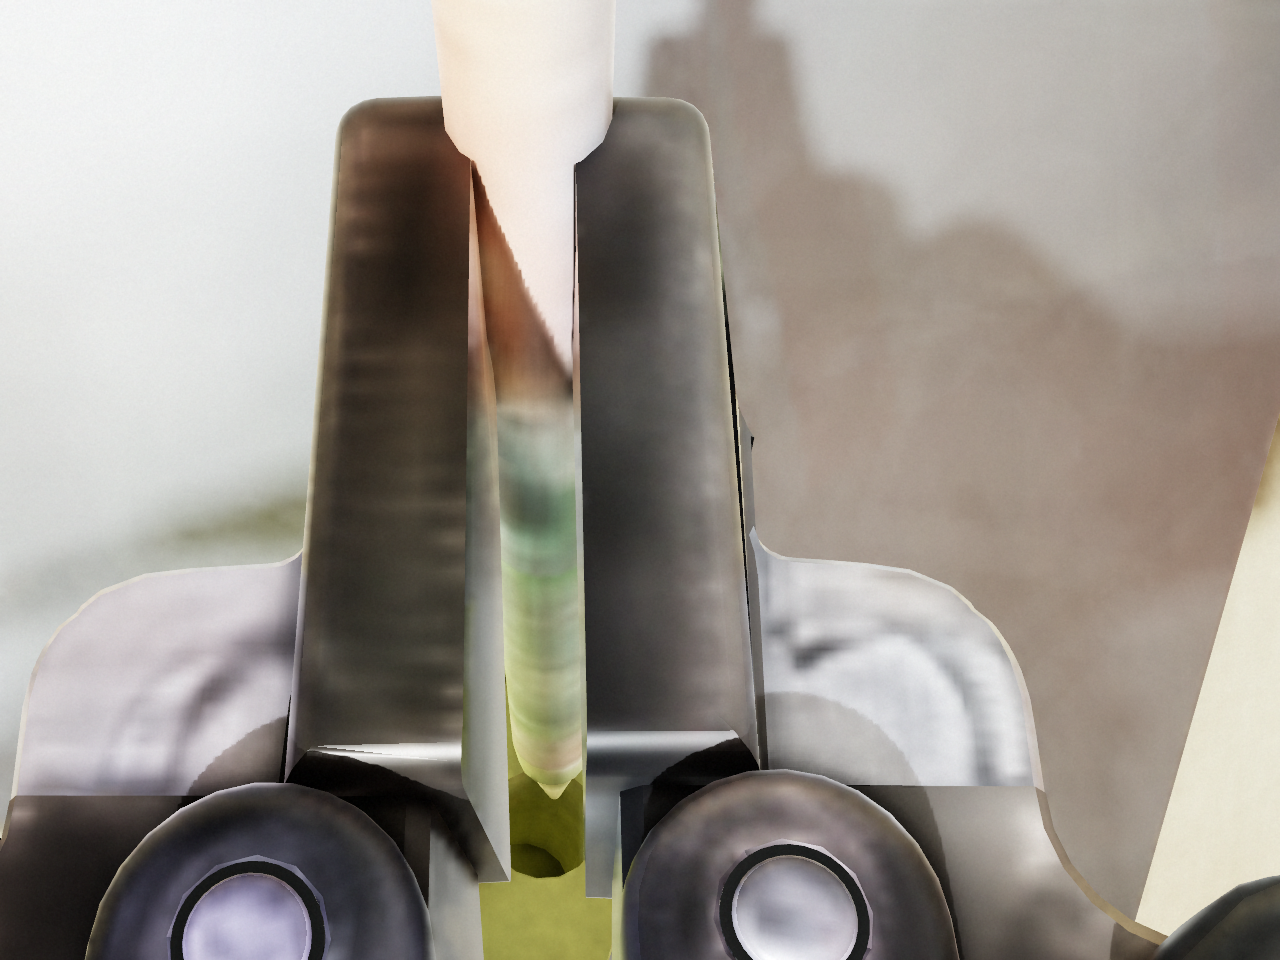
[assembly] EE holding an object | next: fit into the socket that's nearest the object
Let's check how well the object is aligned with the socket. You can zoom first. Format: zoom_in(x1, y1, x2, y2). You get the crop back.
zoom_in(400, 710, 650, 960)
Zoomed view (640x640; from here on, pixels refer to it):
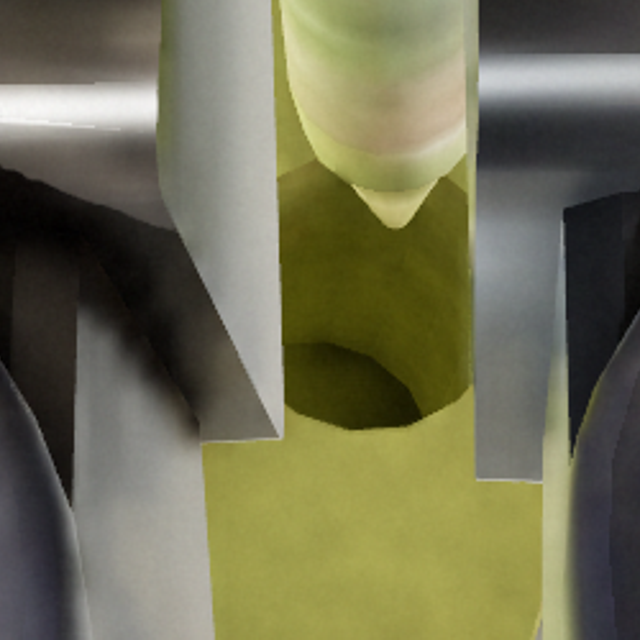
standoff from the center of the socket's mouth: 8.6 mm

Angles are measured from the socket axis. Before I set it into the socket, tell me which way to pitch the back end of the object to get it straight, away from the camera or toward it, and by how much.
Away from the camera by 3°

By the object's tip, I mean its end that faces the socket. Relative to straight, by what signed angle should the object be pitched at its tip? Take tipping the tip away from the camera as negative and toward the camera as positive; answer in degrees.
+3°
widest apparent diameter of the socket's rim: 289 px
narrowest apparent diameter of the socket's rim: 276 px
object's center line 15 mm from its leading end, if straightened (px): (433, 96)
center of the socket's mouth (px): (366, 287)

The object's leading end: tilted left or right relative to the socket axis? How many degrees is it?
6 degrees right

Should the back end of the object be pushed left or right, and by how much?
Right, 6°
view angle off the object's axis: 18 degrees
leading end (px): (395, 214)

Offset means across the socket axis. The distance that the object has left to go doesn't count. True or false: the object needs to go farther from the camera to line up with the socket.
False

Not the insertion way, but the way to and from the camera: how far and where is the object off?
0.7 mm too far from the camera
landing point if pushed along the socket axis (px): (376, 274)
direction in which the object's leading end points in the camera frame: [-0.04, 0.50, 0.86]
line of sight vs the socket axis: 19 degrees
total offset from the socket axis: 0.8 mm
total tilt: 7 degrees
